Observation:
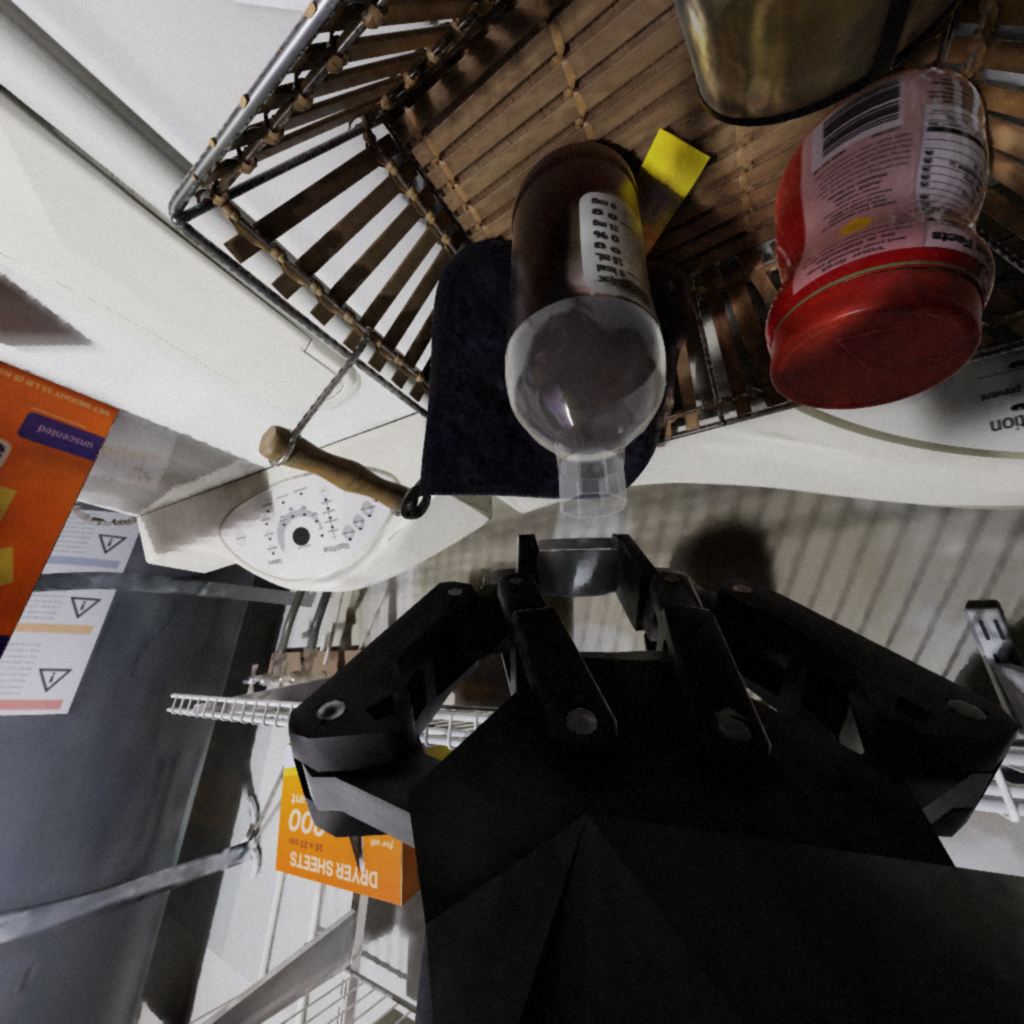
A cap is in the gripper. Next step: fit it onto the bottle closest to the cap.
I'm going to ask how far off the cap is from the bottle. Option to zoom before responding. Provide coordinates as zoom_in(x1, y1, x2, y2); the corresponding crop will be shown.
zoom_in(470, 420, 650, 600)
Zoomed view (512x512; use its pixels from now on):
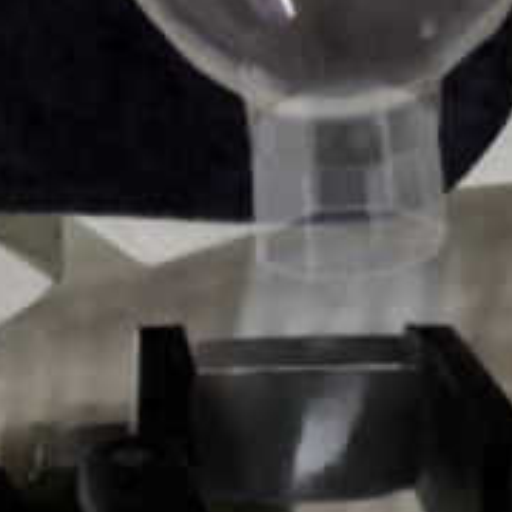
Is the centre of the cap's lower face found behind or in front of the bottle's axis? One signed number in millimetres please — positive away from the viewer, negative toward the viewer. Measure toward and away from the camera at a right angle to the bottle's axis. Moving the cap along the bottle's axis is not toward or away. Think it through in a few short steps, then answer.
Leading end at [304, 338], bottle at [348, 245]
Gap along the axis ≈ 10.7 mm
Pushed straight on, it lands at [301, 266]
Its miss has a component of 17.5 px away from the viewer
Scale that way ≈ 2.81 px/mm
Offset = 17.5 / 2.81 = 6.2 mm
Answer: 6.2
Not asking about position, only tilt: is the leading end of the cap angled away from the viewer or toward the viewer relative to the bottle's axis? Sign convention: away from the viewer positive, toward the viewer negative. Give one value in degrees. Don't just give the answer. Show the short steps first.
If it were straight, the cap would be seen about 71° from end-on
It's seen about 89° from end-on
Its back end leans 89 - 71 = 18° away from the viewer, so its leading end points toward the viewer
Answer: -18
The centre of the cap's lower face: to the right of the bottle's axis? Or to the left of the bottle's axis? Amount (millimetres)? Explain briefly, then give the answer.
Leading end at [304, 338], bottle at [348, 245]
Gap along the axis ≈ 10.7 mm
Pushed straight on, it lands at [301, 266]
Its miss has a component of 48.8 px to the left
Scale that way ≈ 7.37 px/mm
Offset = 48.8 / 7.37 = 6.6 mm
Answer: left, 6.6 mm
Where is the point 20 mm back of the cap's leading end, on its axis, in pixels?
[310, 485]
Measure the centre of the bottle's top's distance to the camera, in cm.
15.5 cm
